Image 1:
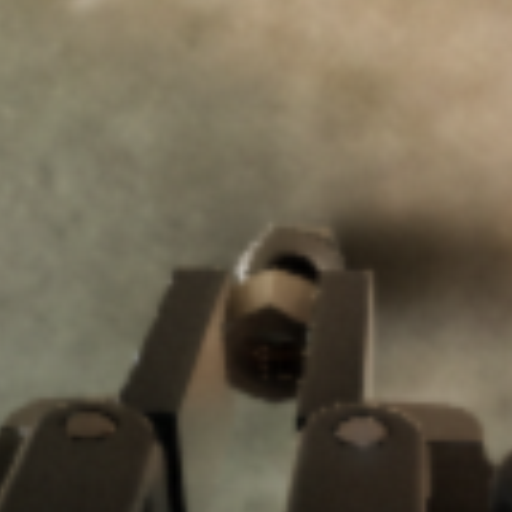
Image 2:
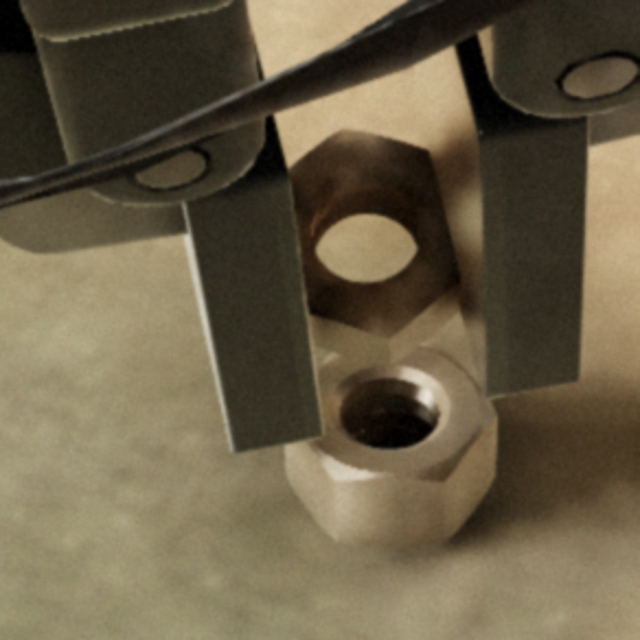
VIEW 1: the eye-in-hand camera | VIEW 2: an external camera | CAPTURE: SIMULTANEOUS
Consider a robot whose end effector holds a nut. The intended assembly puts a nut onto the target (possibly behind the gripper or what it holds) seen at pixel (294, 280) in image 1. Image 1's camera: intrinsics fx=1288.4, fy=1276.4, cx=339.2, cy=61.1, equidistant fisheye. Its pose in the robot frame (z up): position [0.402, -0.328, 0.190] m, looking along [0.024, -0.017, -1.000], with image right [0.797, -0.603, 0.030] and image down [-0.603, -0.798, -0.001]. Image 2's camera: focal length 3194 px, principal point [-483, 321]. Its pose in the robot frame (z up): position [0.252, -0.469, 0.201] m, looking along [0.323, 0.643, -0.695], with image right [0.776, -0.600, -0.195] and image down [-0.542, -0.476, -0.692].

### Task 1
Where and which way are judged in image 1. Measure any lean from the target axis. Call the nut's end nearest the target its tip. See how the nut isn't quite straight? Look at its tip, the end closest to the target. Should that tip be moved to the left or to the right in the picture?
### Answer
Left
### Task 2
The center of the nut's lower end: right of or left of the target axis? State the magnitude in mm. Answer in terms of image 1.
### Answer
Left, 2 mm
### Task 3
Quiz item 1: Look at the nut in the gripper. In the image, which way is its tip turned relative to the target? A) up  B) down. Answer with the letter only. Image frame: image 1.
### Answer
A
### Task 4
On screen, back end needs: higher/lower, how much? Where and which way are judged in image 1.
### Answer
Higher, 27°
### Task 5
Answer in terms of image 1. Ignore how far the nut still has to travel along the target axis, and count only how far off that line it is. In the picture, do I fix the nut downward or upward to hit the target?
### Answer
Fix it upward in the picture.
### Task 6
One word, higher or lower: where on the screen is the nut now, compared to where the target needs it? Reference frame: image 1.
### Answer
lower
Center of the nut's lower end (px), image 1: [278, 316]
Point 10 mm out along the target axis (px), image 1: [293, 292]
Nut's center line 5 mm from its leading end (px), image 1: [274, 340]
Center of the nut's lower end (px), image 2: [366, 265]
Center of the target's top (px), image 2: [389, 407]
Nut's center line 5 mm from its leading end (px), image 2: [366, 245]
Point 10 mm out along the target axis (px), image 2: [388, 318]
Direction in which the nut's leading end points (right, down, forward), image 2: [0.25, 0.28, 0.93]
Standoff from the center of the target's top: 18 mm
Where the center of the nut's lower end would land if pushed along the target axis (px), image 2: [368, 426]
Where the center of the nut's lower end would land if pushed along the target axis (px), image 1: [280, 291]
